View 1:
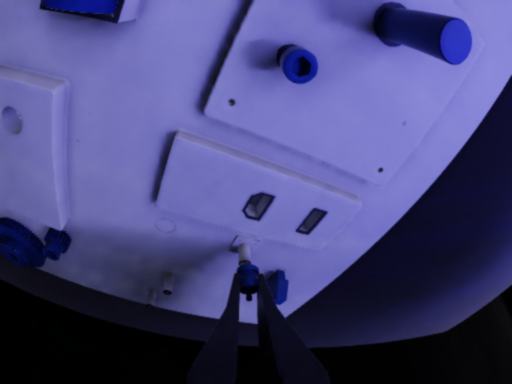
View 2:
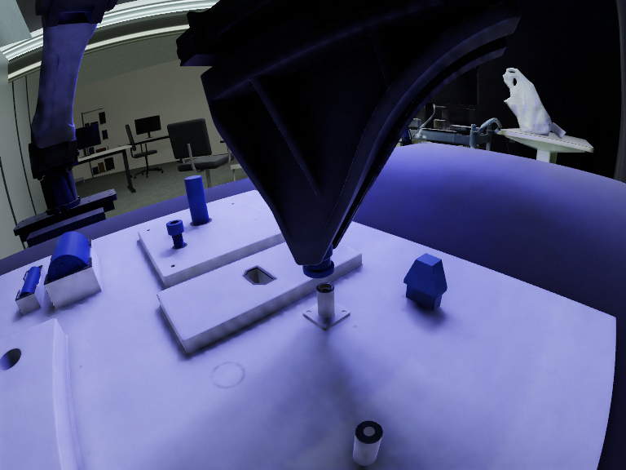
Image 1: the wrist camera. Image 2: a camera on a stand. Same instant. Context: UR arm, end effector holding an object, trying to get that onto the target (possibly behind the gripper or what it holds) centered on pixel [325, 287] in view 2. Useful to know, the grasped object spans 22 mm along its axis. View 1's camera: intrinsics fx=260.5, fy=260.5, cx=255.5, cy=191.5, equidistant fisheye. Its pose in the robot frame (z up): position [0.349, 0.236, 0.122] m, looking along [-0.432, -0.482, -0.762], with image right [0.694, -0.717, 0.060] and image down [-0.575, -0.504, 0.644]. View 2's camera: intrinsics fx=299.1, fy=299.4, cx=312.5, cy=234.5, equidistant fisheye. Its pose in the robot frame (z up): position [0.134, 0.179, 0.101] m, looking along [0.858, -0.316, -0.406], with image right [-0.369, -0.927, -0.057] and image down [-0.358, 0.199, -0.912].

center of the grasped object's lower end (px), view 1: (247, 269)
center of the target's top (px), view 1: (244, 264)
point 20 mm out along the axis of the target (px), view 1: (245, 289)
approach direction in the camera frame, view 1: [-0.06, -0.64, 0.76]
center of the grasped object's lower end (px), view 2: (318, 270)
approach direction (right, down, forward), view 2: [0.06, 0.91, 0.41]
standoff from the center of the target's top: 7.2 mm
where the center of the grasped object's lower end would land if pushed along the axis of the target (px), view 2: (319, 283)
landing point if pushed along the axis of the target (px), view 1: (247, 260)
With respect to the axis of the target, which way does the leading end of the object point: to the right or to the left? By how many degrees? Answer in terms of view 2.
1° right
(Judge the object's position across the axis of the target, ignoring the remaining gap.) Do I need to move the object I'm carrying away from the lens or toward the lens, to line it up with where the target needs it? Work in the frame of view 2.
I need to move it toward the lens.
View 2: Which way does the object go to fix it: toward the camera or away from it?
Toward the camera, 3.2 mm.
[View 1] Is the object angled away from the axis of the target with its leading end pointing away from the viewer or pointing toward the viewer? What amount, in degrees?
0°
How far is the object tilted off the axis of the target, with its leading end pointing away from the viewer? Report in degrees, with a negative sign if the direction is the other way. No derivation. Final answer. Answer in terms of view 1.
0
